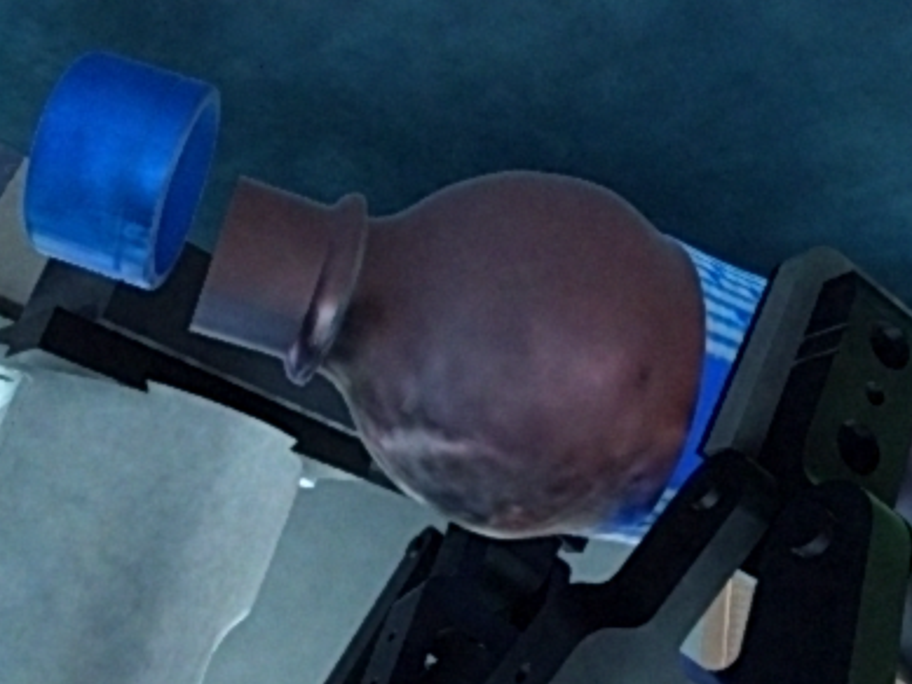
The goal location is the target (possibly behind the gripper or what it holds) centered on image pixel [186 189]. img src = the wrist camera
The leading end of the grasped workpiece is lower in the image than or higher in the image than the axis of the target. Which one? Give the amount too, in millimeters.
Lower, 7.5 mm
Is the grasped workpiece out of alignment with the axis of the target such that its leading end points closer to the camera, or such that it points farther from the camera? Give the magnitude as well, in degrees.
Closer, 5°
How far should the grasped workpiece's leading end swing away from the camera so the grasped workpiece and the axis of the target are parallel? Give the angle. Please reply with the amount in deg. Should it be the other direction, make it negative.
5
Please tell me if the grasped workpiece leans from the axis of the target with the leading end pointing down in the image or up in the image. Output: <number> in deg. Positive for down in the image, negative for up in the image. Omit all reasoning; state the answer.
0
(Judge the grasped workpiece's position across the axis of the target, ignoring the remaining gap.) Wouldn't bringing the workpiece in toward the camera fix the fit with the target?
Yes
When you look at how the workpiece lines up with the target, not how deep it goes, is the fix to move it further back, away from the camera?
No
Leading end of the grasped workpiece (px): (212, 251)
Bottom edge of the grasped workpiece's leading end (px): (186, 328)
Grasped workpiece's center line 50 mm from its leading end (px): (501, 346)
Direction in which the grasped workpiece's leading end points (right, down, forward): [-0.92, -0.31, -0.23]
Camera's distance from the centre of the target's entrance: 11.4 cm
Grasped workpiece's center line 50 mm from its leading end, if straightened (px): (510, 348)
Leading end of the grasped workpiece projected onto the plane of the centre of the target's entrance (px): (181, 241)
